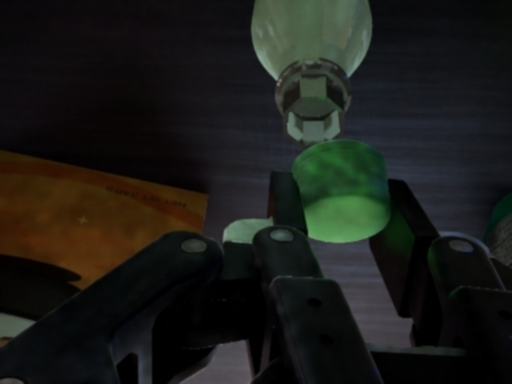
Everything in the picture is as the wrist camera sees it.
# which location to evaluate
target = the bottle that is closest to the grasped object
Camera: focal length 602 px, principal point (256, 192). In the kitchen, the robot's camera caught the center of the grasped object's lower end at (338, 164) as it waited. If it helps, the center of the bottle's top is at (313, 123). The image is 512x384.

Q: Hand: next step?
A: Tilt the grasped object's tail end 18° closer to the camera, pivoting on its leading end. Shift the grasped object 6.5 mm left and 2.5 mm farther from the camera. Then guide it straight on.
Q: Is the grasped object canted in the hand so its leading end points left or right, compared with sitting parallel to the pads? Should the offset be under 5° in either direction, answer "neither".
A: neither
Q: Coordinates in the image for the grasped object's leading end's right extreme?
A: (384, 161)
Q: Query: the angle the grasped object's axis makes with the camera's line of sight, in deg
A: 54
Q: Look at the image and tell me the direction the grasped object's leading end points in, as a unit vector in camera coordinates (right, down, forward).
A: [0.01, -0.83, 0.55]
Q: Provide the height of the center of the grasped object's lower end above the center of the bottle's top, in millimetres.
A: 25.9
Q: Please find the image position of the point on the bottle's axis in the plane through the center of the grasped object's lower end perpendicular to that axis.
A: (314, 173)
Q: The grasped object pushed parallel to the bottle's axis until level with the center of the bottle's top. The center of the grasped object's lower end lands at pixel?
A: (334, 115)
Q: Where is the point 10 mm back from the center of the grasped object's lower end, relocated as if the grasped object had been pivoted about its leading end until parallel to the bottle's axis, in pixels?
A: (339, 187)
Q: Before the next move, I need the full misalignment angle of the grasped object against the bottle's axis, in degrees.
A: 18
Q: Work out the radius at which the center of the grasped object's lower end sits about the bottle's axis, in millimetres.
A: 7.0
